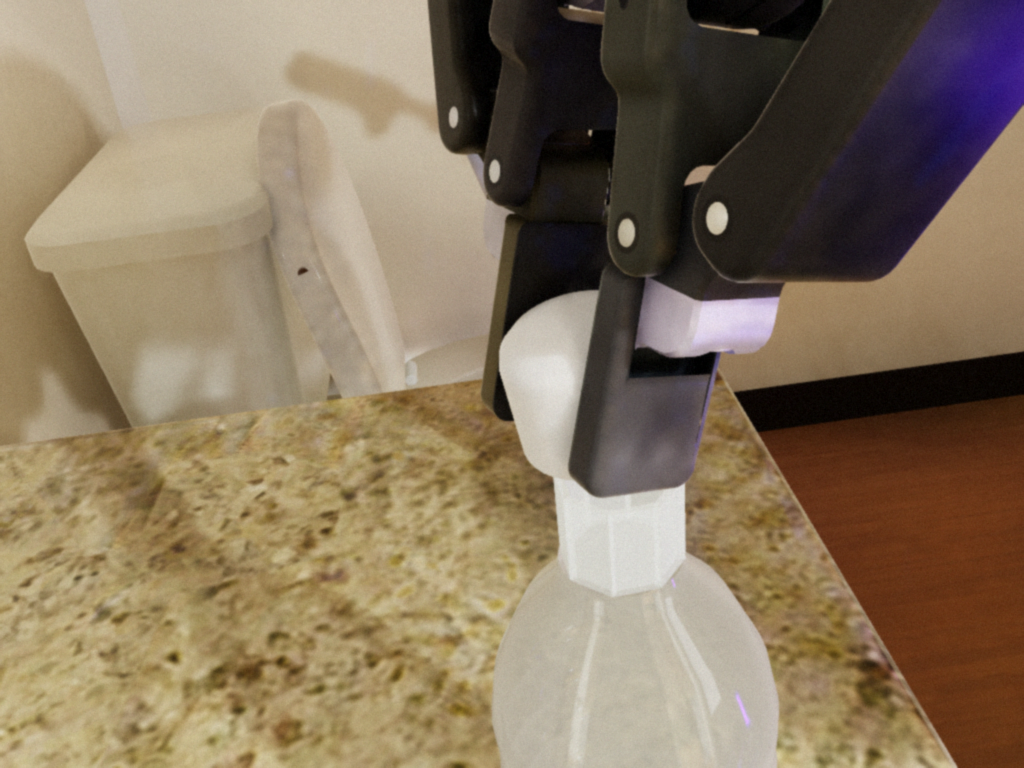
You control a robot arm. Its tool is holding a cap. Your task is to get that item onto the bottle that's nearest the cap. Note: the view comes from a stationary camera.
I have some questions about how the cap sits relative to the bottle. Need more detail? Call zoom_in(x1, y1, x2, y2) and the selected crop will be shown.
zoom_in(410, 290, 770, 650)
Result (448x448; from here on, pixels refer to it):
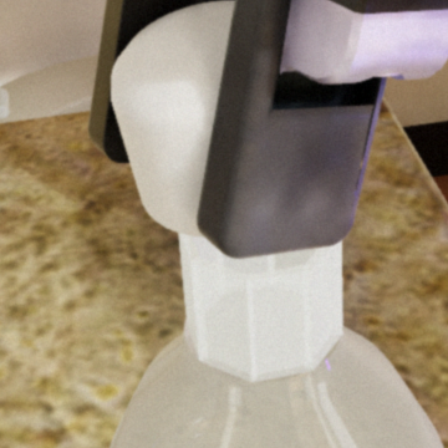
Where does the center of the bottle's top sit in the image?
(258, 229)
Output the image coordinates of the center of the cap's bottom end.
(235, 173)
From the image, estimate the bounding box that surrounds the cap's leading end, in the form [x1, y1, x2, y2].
[140, 115, 332, 239]
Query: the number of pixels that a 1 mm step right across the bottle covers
7.1
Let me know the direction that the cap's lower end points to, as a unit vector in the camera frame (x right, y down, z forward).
[0.25, 0.81, 0.54]
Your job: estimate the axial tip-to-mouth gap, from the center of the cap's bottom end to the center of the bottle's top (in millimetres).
5
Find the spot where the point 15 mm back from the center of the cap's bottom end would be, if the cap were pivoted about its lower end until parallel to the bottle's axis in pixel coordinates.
(230, 83)
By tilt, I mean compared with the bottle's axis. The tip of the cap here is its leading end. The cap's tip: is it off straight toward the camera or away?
Away, by 3.8°.
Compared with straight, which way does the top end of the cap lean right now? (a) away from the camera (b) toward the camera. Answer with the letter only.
b
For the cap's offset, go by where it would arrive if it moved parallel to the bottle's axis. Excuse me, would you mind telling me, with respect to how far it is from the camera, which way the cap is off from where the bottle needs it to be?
Too far from the camera
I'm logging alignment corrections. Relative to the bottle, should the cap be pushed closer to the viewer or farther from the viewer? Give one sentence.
It should be pushed closer to the viewer.
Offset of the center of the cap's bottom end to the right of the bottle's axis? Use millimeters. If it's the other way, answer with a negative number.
-3
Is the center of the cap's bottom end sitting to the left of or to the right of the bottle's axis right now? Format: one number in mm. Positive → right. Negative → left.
-3
